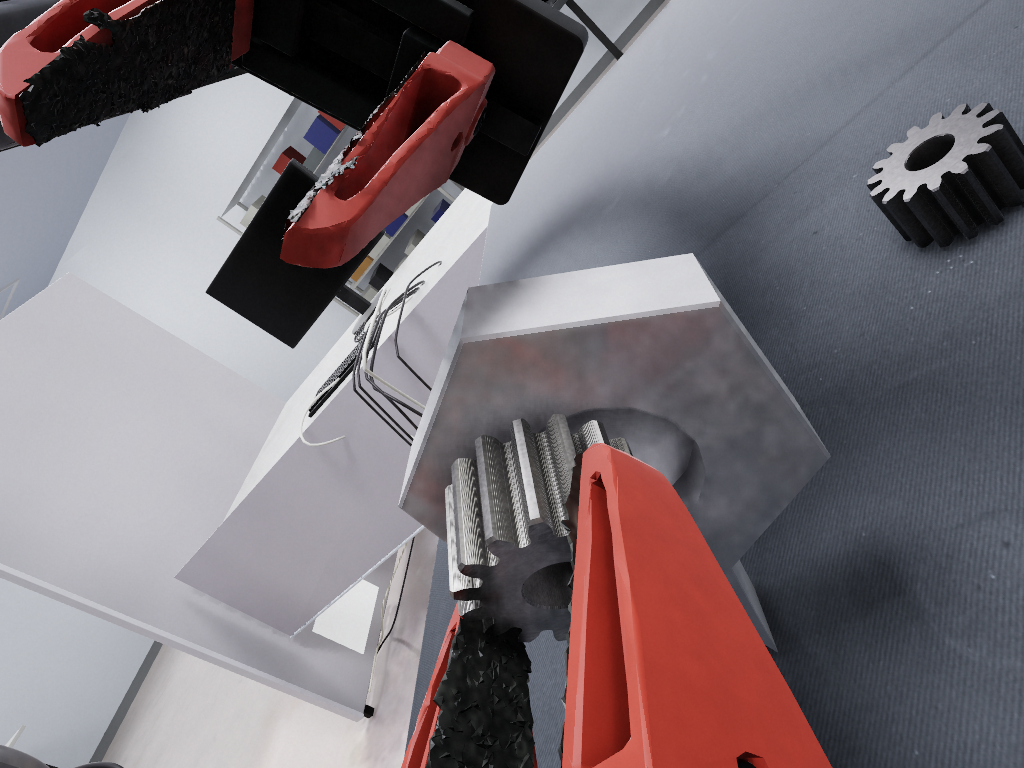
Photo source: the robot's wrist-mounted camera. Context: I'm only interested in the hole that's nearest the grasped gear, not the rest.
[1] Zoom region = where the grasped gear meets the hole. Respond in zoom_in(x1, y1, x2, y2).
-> zoom_in(250, 90, 840, 680)
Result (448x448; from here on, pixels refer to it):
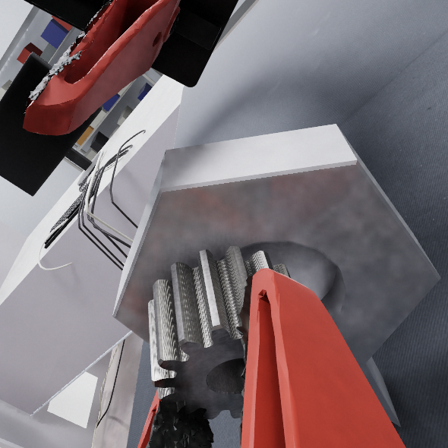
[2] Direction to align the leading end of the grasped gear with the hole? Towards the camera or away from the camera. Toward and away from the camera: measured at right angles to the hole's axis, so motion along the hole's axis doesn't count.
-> away
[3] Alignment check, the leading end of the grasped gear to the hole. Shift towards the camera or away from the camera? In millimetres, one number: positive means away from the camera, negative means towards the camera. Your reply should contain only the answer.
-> 5.8
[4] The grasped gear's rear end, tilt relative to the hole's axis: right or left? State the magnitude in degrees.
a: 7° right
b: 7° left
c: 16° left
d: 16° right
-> a
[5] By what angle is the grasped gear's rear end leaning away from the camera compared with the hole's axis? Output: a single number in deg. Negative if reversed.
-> 6
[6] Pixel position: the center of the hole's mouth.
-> (270, 299)
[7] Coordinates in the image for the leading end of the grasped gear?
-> (221, 298)
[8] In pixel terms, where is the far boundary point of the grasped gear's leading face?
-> (227, 341)
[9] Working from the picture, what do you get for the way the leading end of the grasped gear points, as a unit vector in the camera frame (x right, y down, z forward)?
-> [-0.12, -0.63, 0.77]
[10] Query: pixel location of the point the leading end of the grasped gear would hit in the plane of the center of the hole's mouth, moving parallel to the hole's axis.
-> (220, 289)
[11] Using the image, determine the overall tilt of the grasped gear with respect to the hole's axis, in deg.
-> 9°
